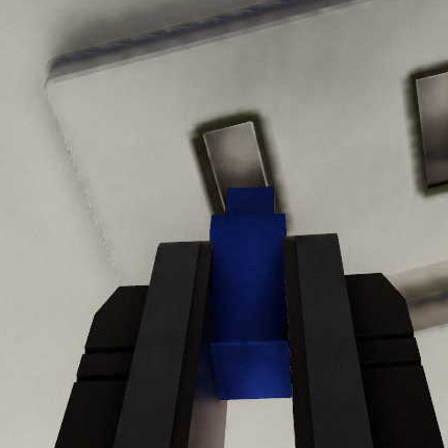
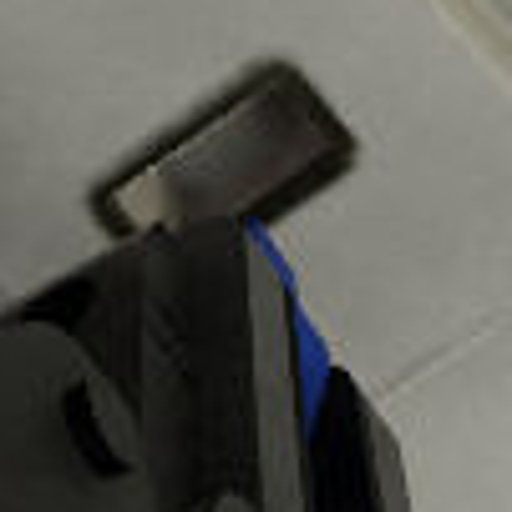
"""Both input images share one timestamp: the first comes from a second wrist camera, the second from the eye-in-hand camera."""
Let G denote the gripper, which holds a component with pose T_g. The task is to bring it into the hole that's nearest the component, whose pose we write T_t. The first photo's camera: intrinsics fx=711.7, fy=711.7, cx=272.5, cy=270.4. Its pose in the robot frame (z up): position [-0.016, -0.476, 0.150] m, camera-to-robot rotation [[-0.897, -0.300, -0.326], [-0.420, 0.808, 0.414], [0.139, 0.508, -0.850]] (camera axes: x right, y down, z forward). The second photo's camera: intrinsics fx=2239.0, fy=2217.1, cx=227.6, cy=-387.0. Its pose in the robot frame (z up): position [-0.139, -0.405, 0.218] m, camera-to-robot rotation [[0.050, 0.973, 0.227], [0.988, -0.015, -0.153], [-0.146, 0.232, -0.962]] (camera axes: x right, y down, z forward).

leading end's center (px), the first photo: [255, 239]
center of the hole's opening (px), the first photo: [242, 182]
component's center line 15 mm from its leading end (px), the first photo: [253, 308]
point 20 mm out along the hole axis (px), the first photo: [256, 238]
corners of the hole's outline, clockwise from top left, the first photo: [202, 134], [254, 121], [278, 226], [230, 238]
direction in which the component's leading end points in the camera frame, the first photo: [-0.01, -0.62, 0.79]
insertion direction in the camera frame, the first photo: [-0.14, -0.51, 0.85]
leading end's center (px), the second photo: [181, 299]
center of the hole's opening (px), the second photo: [219, 175]
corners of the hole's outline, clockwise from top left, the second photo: [104, 197], [274, 79], [336, 153], [165, 269]
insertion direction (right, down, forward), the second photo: [0.15, -0.23, 0.96]
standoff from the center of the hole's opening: 20.4 mm
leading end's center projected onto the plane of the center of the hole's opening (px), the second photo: [219, 177]
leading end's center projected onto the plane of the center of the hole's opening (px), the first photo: [241, 182]
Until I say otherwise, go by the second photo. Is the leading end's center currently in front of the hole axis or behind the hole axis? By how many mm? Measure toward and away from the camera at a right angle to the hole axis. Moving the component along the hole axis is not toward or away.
0.2 mm behind
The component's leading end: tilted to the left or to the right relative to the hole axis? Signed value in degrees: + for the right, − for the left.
-11
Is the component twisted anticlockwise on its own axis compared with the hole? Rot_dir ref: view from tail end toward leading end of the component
no
